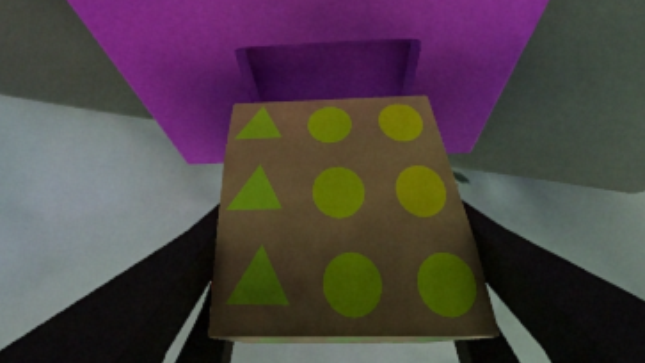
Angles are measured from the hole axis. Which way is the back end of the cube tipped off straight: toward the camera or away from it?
The back end is tipped away from the camera.

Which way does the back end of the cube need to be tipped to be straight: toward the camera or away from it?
The back end needs to be tipped toward the camera.

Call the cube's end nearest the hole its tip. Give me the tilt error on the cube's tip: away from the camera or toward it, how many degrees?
Toward the camera, 3°
